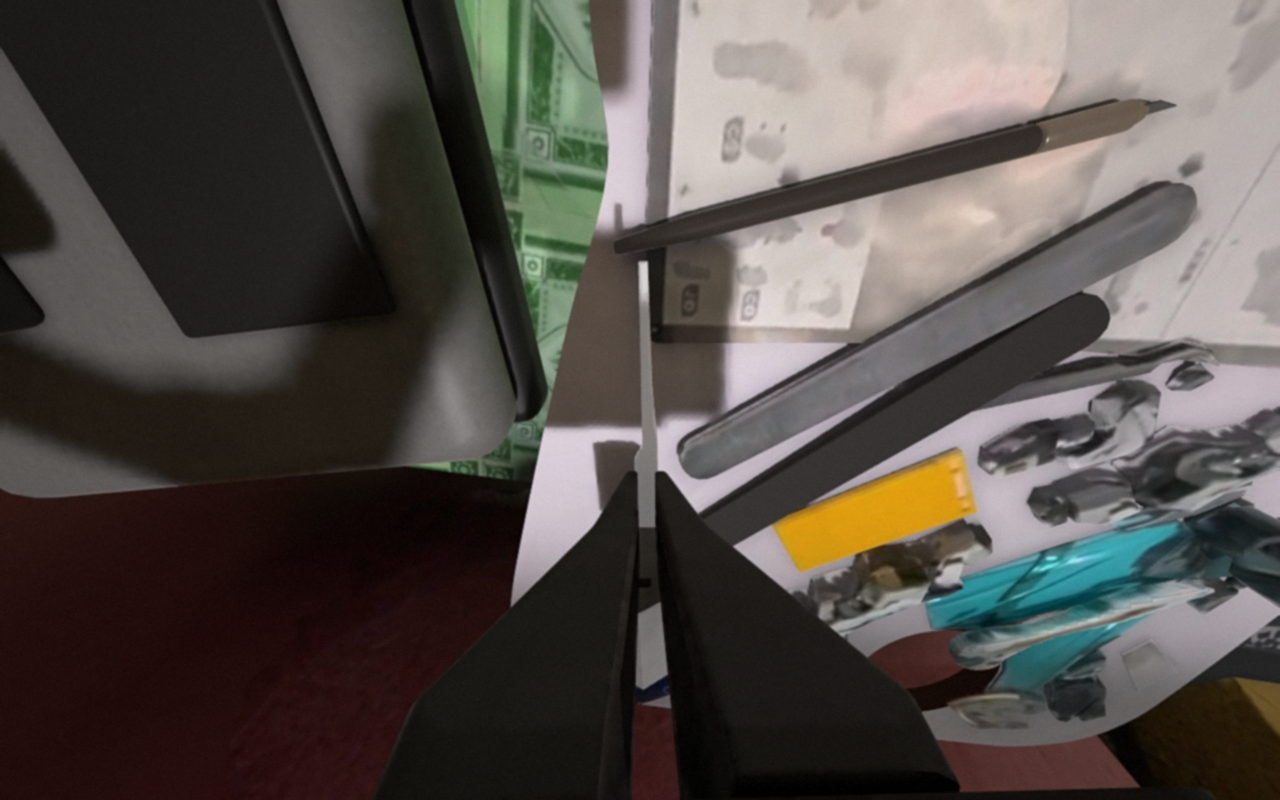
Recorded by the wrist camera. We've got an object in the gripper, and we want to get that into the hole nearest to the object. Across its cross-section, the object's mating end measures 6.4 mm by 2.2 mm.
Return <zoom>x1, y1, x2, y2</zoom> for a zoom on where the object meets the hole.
<zoom>540, 460, 730, 650</zoom>
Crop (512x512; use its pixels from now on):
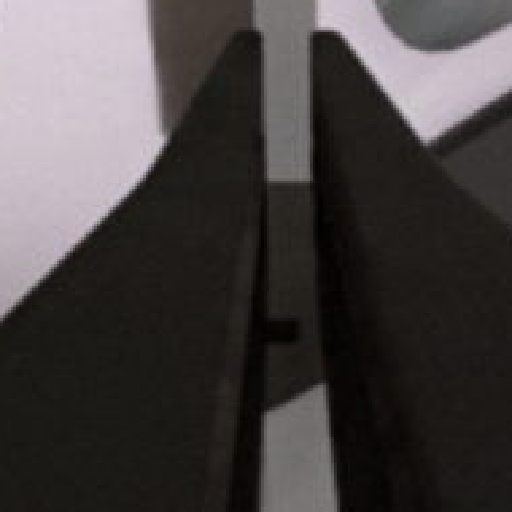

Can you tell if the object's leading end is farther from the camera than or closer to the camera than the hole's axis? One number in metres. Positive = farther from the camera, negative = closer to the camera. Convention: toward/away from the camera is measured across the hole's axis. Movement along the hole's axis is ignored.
0.000

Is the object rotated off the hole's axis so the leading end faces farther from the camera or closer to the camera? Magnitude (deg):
8° closer

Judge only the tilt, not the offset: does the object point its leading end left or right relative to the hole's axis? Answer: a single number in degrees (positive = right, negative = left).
-1

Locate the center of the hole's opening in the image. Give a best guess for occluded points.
[266, 331]

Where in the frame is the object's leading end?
[288, 178]

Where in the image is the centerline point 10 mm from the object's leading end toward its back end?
[286, 95]

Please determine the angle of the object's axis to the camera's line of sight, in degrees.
55

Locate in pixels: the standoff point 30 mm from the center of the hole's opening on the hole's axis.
[253, 127]

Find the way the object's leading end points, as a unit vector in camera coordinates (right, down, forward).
[0.03, 0.95, 0.30]

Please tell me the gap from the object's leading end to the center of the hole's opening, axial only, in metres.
0.023

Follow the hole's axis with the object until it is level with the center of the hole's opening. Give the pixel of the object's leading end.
[296, 329]
